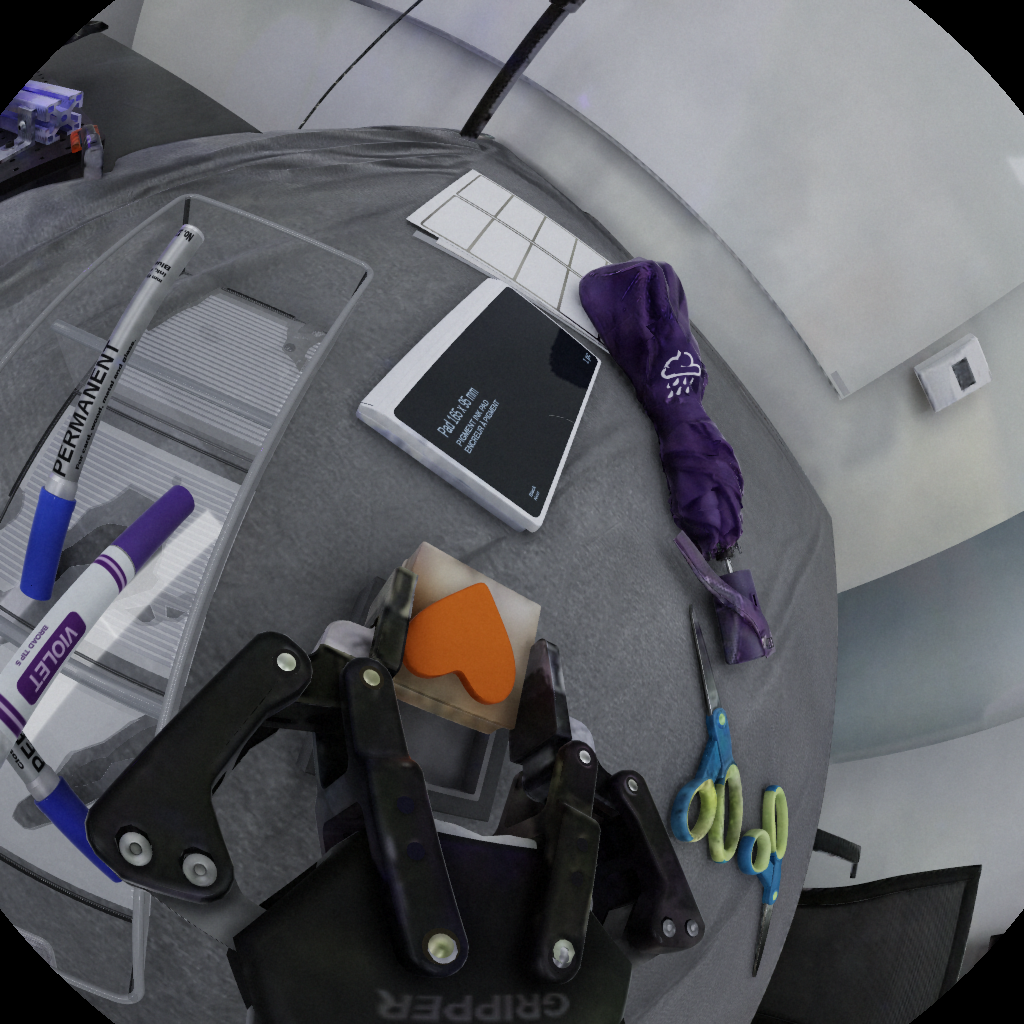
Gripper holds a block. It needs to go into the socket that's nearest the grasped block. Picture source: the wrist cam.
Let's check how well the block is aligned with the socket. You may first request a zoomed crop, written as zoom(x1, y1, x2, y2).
zoom(280, 460, 690, 870)
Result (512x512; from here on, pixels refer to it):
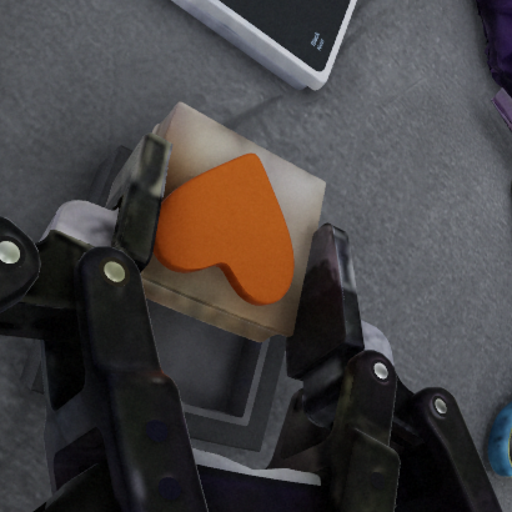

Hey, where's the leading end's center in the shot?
(204,235)

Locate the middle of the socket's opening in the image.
(191,327)

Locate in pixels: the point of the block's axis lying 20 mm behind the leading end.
(239,217)

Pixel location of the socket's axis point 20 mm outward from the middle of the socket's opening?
(218,328)

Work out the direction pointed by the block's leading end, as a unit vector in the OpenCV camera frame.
[-0.56, 0.47, 0.68]

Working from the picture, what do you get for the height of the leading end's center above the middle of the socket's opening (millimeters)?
26.1 mm

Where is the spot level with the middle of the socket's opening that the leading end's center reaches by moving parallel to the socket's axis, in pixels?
(171,245)

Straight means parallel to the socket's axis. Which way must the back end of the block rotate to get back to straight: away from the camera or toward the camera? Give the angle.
Toward the camera, 3°

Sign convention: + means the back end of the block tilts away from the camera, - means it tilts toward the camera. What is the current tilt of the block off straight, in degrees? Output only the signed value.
+3

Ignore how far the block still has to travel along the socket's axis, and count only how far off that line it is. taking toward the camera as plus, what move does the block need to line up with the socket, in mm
-3.2 mm

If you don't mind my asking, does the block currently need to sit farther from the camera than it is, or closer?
farther

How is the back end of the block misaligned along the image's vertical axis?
Tilted up

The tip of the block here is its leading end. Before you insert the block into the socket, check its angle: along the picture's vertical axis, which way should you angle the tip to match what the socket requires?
Up

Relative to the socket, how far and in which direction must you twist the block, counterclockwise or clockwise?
Twist it 3° counterclockwise.

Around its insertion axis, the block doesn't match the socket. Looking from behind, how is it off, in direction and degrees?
Clockwise by 3°
